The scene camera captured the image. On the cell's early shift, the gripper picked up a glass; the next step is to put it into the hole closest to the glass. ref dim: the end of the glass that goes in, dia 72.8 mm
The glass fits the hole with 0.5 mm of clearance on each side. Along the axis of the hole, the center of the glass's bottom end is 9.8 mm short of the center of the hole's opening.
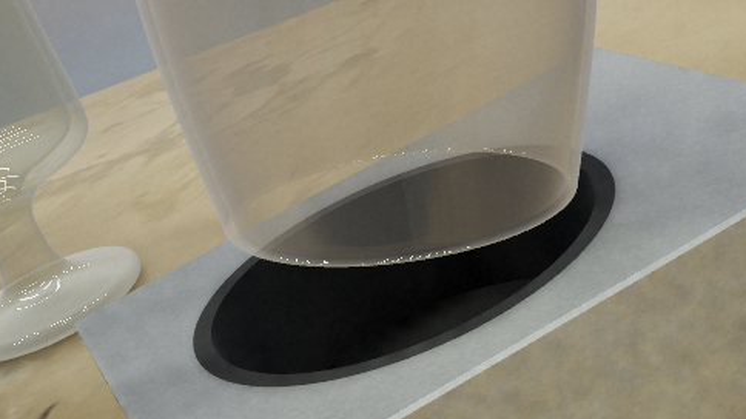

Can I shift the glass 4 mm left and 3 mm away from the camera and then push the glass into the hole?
No. Swing the glass's top 15° left and 2° toward the camera, pivoting on its leading end. Then make that move, and slide it straight in.
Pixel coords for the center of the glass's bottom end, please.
(401, 203)
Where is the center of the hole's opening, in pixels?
(400, 254)
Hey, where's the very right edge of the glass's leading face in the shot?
(573, 174)
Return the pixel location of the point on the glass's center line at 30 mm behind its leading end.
(377, 34)
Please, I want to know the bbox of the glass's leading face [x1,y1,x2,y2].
[224, 151, 578, 269]
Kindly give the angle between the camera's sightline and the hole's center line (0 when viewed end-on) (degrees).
68°
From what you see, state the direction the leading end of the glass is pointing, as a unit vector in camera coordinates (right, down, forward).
[0.12, 0.93, 0.35]
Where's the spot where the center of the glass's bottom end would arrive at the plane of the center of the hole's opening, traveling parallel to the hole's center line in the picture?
(421, 251)
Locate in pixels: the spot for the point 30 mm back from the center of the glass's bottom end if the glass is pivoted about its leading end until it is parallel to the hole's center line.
(334, 48)
